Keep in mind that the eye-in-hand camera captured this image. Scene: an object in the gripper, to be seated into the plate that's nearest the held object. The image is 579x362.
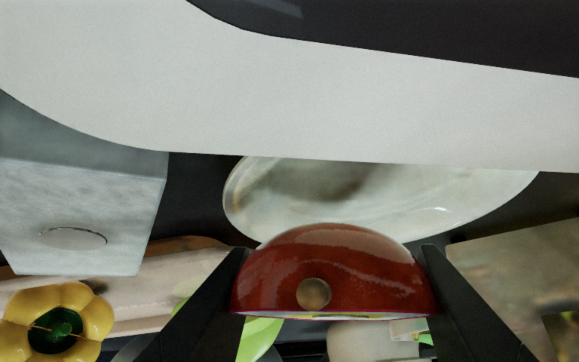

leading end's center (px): (330, 227)
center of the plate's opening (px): (375, 201)
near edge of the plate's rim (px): (369, 111)
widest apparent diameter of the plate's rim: 306 px
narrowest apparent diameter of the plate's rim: 132 px
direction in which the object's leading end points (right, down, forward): [0.02, -0.92, 0.40]
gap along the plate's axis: 8.9 mm
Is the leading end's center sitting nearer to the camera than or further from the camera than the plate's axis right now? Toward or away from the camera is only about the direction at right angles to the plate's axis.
nearer
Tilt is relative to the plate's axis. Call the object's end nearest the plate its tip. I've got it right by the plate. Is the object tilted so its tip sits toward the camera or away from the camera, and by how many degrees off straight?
Tip toward the camera, 4.9°
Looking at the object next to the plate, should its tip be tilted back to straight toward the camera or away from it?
Its tip should be tilted back away from the camera.
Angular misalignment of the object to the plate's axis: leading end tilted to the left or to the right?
right
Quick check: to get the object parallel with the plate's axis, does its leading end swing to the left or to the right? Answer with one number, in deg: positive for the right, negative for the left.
-7.6
